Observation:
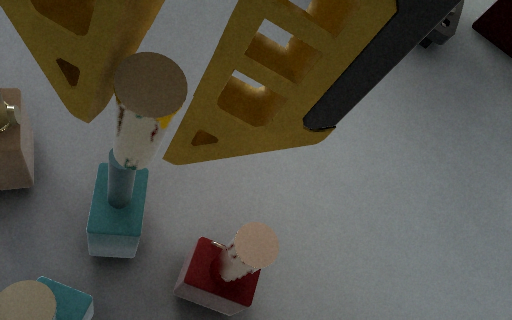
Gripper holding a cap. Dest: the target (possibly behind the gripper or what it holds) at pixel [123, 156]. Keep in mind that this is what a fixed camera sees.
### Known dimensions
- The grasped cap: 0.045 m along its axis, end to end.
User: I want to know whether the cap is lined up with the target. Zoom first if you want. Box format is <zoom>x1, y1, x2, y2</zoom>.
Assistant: <zoom>20, 60, 190, 230</zoom>
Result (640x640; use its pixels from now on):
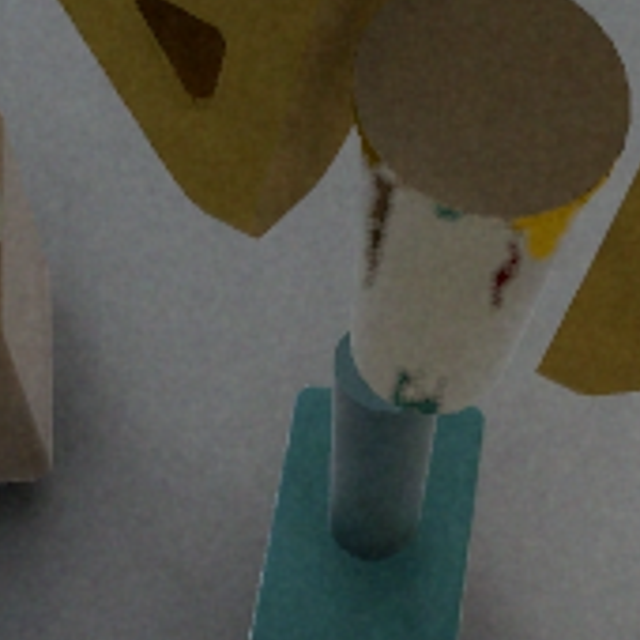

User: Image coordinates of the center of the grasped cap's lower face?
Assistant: [432, 339]

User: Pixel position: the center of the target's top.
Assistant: [389, 363]

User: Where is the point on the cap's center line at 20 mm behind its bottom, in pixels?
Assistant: [455, 251]

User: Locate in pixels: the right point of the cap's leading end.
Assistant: [512, 349]

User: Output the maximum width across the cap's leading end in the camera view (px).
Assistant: 162

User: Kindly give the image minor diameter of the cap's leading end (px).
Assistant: 147

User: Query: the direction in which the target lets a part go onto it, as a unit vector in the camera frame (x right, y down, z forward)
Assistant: [-0.32, 0.44, 0.84]

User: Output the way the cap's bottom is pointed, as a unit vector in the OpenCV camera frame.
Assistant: [-0.35, 0.28, 0.90]

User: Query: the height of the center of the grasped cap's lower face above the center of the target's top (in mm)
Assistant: 12.3

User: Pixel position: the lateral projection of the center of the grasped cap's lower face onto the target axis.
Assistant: [396, 295]

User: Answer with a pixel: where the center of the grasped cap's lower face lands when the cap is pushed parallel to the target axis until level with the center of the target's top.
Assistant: [423, 404]

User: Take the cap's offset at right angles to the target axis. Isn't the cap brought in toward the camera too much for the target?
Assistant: Yes

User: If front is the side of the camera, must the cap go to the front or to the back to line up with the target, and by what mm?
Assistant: To the back, 3.6 mm.

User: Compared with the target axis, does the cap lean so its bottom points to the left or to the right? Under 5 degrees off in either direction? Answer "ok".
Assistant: ok

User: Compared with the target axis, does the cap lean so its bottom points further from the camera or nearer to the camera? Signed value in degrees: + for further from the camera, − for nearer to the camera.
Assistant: 9.9

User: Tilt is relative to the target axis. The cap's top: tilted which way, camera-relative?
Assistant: Toward the camera.
